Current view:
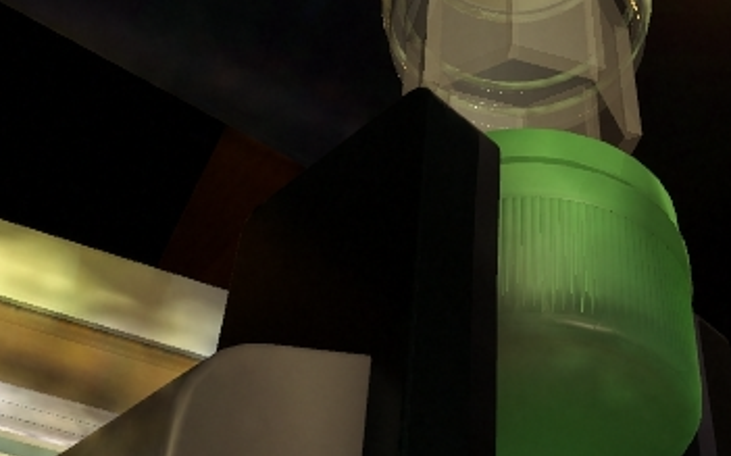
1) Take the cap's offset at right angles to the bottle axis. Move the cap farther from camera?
No

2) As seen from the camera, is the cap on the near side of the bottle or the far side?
far

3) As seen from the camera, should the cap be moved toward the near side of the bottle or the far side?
near
